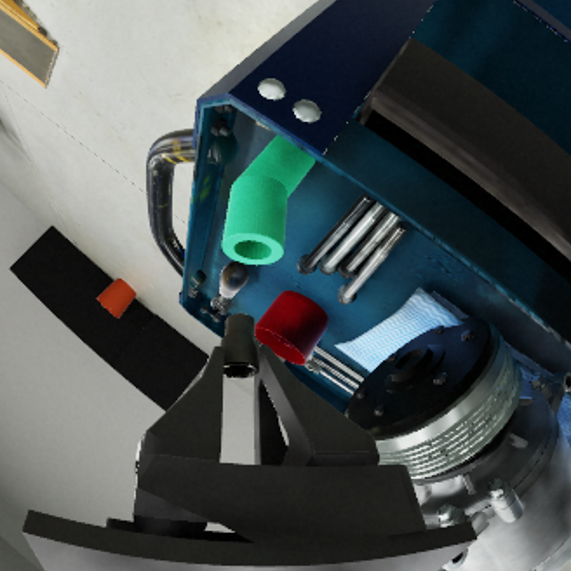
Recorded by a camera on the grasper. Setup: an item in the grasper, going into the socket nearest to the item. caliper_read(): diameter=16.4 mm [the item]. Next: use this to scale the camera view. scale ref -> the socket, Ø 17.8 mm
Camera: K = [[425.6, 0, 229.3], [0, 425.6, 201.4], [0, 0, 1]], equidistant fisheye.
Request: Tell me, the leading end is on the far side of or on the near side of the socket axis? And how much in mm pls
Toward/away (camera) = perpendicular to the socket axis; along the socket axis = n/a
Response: 2.6 mm to the far side

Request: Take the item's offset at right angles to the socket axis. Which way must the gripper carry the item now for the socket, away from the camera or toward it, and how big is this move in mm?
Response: Toward the camera, 2.6 mm.

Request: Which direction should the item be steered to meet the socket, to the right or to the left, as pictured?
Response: It should be steered to the right.

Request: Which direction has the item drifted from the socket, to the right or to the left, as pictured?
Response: It has drifted to the left.

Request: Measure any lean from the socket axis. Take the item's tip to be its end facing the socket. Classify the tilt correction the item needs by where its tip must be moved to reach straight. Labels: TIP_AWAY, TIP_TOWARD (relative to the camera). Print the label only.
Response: TIP_TOWARD
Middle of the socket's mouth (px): [252, 250]
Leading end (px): [240, 320]
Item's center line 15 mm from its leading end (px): [239, 350]
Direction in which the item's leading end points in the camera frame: [0.04, -0.67, 0.74]
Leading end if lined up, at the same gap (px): [244, 318]
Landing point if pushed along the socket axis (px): [249, 252]
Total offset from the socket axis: 3.0 mm
